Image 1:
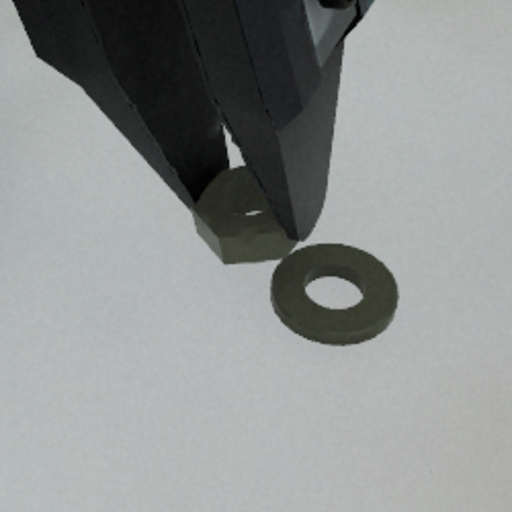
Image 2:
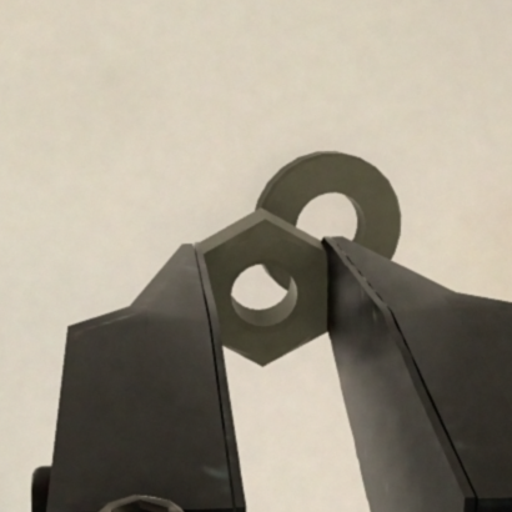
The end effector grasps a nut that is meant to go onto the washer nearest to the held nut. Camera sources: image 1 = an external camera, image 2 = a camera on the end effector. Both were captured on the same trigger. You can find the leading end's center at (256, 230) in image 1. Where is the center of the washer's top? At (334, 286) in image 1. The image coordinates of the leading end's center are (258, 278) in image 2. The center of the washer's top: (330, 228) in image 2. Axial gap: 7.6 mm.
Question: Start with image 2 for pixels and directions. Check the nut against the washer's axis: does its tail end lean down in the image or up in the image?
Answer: down
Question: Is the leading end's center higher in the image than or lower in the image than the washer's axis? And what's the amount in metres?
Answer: 0.0037 m lower
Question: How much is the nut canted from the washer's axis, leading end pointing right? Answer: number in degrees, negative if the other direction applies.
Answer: 12
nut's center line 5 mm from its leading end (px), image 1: (250, 203)
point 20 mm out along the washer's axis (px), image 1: (349, 179)
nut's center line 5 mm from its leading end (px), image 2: (263, 292)
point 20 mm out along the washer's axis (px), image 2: (402, 266)
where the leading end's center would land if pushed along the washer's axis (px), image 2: (239, 263)
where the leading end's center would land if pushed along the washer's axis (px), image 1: (253, 269)
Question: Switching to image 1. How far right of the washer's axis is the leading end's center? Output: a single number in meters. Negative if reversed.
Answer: -0.0113
